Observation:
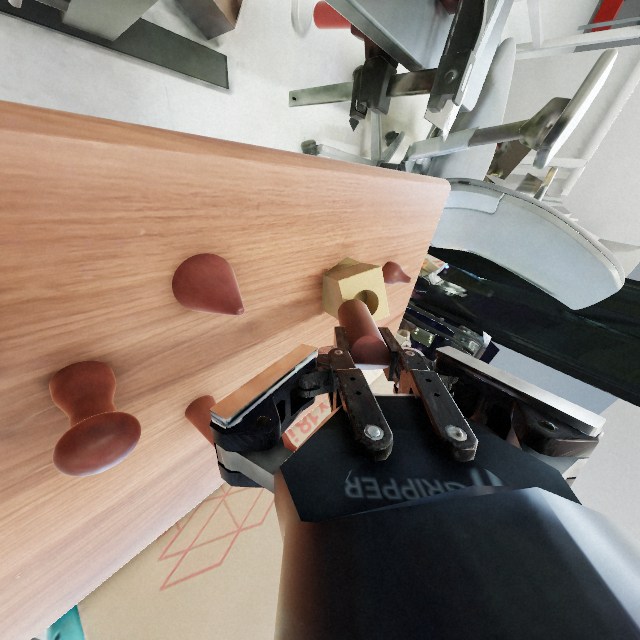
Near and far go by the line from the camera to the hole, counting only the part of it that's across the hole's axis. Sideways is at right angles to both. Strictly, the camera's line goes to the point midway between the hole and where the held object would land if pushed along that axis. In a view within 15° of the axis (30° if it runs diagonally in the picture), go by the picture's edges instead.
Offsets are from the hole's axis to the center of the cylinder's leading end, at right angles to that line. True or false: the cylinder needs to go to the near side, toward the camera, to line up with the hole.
False

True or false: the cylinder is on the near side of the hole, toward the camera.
True

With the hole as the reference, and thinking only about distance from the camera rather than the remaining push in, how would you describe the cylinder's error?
Closer to the camera than the target

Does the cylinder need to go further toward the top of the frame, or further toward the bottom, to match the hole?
Further toward the top

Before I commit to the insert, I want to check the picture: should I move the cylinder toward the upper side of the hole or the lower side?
Move it toward the upper side in the picture.

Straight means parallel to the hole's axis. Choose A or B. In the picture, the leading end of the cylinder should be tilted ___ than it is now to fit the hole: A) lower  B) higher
A

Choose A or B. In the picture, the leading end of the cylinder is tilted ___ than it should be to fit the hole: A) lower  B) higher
B

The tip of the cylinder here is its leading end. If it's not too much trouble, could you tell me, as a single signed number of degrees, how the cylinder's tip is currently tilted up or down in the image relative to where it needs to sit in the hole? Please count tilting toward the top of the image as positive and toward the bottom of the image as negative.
+14.2°

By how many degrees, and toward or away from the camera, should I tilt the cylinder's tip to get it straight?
9.4 degrees, toward the camera.

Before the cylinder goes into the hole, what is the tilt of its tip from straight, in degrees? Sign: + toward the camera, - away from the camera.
-9.4°
